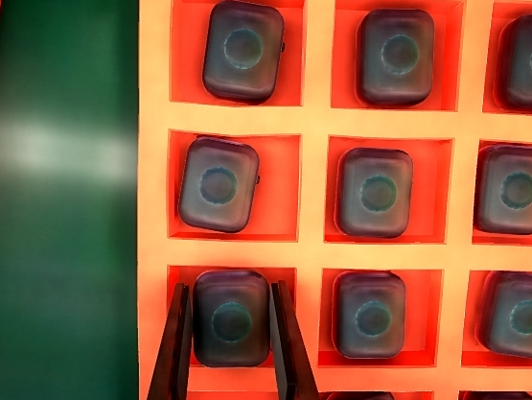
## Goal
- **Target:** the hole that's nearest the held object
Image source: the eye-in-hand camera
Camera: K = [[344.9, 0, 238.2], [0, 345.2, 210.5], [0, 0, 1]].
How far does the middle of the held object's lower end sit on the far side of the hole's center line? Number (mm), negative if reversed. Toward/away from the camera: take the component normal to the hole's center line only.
-2.4
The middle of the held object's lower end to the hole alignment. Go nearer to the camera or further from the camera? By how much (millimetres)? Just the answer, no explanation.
Further, 2.4 mm
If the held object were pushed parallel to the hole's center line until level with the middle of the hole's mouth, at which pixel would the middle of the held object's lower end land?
x=231, y=312
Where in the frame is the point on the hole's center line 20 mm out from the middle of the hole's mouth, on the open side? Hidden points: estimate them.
x=232, y=333
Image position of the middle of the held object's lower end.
x=231, y=314
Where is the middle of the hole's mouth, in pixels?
x=231, y=317
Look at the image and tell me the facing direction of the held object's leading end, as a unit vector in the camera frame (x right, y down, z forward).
[-0.02, -0.02, 1.00]
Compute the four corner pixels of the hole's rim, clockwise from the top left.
x=168, y=265, x=297, y=267, x=292, y=367, x=167, y=365
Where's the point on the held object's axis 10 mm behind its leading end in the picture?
x=231, y=320
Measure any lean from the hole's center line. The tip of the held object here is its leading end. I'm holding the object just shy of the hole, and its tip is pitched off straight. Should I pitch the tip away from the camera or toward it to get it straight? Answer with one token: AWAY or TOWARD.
TOWARD
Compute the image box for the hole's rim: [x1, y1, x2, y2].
[167, 265, 297, 367]
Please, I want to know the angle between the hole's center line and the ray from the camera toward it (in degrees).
22°
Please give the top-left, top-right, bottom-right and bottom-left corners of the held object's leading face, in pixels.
x=194, y=269, x=267, y=268, x=268, y=359, x=195, y=360
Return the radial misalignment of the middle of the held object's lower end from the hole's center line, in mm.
2.4 mm
